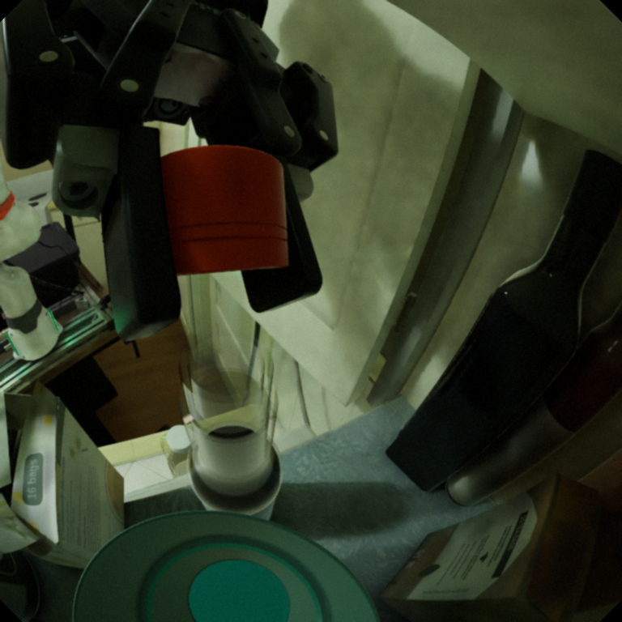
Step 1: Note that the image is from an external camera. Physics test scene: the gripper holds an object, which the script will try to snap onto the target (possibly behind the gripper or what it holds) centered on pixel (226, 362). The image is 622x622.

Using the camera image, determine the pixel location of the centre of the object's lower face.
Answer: [216, 272]
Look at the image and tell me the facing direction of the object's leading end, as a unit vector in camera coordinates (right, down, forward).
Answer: [0.05, 0.99, 0.15]
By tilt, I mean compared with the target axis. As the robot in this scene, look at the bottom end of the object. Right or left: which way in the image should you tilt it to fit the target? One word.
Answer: left
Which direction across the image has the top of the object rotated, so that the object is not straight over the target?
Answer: Left
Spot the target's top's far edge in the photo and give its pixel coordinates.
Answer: [224, 329]
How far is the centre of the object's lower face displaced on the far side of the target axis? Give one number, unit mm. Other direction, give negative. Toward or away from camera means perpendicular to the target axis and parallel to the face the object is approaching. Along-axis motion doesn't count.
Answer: 2
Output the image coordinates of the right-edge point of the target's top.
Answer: [273, 360]
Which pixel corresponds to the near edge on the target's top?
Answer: [229, 403]
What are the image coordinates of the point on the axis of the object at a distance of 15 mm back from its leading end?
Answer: [213, 204]
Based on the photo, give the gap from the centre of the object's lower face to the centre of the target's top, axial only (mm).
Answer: 27
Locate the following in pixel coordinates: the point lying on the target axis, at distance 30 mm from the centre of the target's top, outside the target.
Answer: [224, 264]
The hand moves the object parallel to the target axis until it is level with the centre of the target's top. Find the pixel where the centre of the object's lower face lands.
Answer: [219, 356]
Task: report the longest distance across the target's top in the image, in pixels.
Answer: 96
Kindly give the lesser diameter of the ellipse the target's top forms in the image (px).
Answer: 73
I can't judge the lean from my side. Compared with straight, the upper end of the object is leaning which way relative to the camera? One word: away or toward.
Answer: away
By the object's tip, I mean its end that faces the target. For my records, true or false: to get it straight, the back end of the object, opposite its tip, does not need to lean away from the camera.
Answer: True
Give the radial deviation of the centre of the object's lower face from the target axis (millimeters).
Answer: 3
